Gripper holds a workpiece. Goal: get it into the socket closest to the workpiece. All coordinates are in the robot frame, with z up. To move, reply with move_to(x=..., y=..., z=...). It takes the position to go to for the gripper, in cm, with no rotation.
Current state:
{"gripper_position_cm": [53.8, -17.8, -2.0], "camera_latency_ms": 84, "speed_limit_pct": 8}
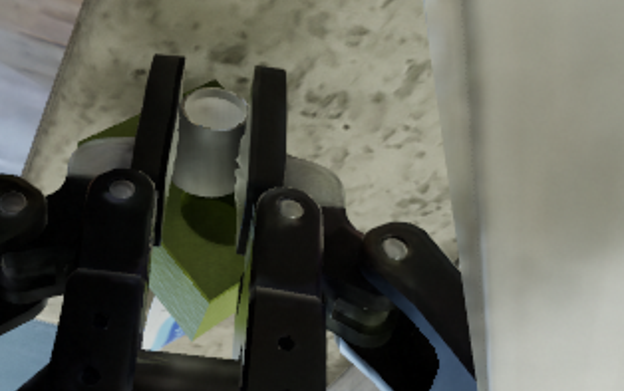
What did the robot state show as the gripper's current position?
[53.8, -17.8, -2.0]
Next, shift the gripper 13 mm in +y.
move_to(x=53.8, y=-16.5, z=-2.0)
